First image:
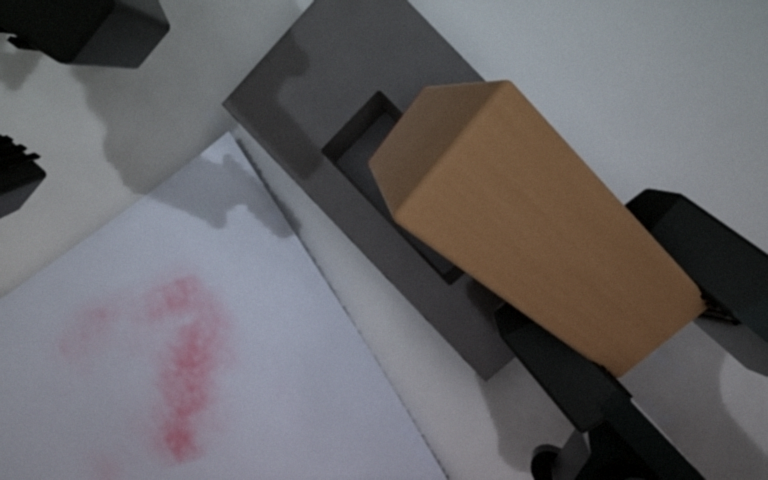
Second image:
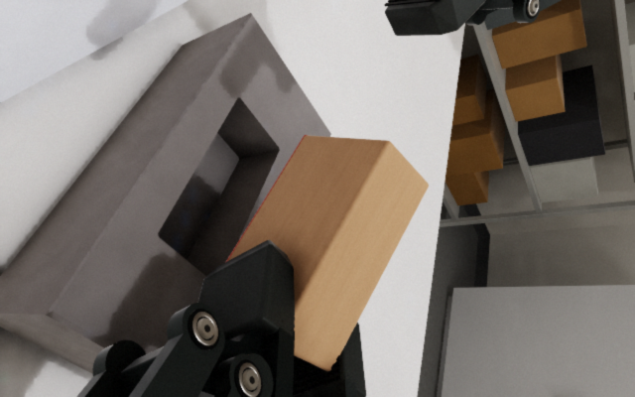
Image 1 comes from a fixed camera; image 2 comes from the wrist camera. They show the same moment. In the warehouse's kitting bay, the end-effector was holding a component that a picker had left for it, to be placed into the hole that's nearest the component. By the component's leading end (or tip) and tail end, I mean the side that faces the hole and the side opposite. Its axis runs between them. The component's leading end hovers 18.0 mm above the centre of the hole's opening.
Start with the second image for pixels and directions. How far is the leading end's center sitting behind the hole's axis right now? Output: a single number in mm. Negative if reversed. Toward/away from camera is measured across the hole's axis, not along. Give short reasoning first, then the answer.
Leading end at [280, 227], hole at [228, 184]
Gap along the axis ≈ 18.0 mm
Pushed straight in, it lands at [228, 233]
Its miss has a component of 8.1 px toward the viewer
Scale that way ≈ 2.62 px/mm
Offset = 8.1 / 2.62 = 3.1 mm
Final answer: -3.1

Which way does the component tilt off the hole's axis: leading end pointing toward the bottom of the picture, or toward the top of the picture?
Up

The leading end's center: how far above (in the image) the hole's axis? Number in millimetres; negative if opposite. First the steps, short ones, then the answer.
Leading end at [280, 227], hole at [228, 184]
Gap along the axis ≈ 18.0 mm
Pushed straight in, it lands at [228, 233]
Its miss has a component of 47.6 px toward the bottom of the picture
Scale that way ≈ 3.67 px/mm
Offset = 47.6 / 3.67 = 13.0 mm
Final answer: -13.0

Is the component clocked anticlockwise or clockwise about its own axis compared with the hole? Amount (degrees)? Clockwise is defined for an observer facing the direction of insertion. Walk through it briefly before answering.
Across its leading end, its midline runs from [232, 308] to [324, 153]
Matched to the hole, that would run from [222, 302] to [331, 160]
So it's rolled about 8° anticlockwise
Final answer: 8° anticlockwise

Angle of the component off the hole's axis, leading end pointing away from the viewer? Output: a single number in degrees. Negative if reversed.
21

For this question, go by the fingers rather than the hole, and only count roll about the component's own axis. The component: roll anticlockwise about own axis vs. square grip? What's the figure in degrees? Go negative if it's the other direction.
7
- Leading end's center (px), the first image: [478, 197]
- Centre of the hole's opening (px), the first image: [414, 188]
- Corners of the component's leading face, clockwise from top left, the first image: [425, 83], [573, 225], [518, 279], [365, 163]
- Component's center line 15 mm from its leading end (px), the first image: [516, 224]
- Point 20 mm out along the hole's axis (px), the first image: [415, 179]
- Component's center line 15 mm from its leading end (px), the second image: [316, 240]
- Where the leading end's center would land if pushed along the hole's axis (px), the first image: [464, 201]

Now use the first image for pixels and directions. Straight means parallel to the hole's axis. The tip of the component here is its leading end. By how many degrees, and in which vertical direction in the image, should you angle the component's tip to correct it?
20° down

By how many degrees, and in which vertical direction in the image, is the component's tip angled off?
20° up
